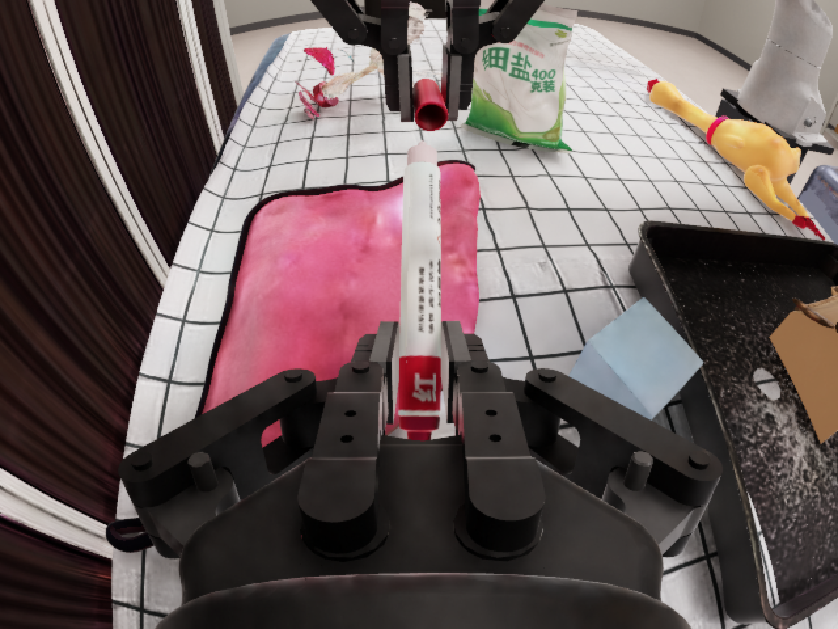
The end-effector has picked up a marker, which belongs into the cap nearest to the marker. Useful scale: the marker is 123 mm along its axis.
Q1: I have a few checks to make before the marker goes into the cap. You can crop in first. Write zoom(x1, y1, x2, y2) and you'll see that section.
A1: zoom(340, 50, 520, 230)
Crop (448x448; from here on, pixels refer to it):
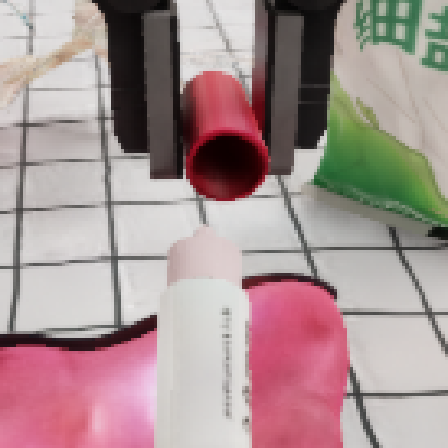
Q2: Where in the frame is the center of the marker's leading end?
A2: (204, 227)
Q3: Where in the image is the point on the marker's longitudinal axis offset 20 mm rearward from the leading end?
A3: (203, 323)
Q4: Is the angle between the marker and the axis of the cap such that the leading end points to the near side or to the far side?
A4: Near side
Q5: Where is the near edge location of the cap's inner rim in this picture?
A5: (221, 135)
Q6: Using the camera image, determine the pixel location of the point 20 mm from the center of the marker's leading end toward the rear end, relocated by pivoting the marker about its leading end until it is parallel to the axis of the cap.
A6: (213, 287)
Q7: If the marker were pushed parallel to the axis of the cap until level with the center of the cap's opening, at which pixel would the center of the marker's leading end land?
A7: (195, 165)
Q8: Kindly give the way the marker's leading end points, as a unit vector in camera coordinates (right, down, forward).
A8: [0.01, -0.98, 0.22]
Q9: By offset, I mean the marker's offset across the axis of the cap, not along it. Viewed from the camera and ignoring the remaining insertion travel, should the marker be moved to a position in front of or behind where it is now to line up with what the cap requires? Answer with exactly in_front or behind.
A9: behind
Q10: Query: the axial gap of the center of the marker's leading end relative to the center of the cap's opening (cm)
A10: 2.51
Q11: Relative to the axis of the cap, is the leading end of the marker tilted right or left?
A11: Right
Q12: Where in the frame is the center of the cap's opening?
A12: (227, 166)
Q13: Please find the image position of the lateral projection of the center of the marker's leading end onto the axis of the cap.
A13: (239, 228)
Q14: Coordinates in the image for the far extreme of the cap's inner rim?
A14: (232, 197)
